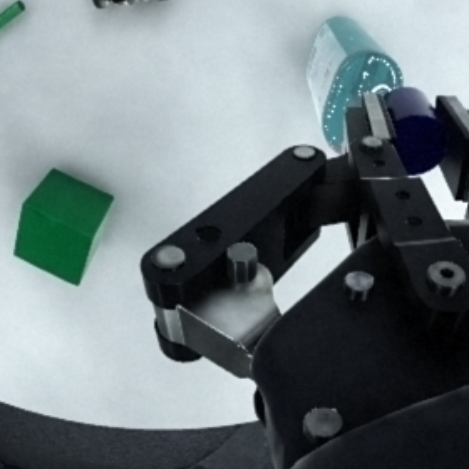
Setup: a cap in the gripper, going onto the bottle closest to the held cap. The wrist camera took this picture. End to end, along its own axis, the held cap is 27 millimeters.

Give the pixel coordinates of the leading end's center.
(403, 113)

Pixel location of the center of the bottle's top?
(364, 109)

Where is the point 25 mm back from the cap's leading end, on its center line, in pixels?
(414, 144)

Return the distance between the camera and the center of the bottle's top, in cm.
19.7 cm

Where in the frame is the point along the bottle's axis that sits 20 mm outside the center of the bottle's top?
(374, 129)

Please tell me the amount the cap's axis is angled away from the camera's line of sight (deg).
26 degrees

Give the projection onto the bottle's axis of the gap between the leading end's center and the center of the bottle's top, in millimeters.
20 mm

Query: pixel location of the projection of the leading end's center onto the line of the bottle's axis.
(374, 129)

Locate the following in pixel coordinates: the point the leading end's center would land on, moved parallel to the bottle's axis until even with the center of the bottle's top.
(390, 95)

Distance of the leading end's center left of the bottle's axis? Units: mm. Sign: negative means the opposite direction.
-11

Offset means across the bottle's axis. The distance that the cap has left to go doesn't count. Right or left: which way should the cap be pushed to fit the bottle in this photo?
It should be pushed to the left.

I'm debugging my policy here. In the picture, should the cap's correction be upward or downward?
Downward

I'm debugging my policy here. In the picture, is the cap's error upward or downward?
Upward

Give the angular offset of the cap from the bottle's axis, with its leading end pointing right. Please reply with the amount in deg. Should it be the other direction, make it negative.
7

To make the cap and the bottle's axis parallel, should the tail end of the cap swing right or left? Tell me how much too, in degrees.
Right, 7 degrees

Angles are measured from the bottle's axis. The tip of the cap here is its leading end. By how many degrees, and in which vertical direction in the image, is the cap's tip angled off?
3° up

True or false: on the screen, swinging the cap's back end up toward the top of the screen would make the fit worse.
False
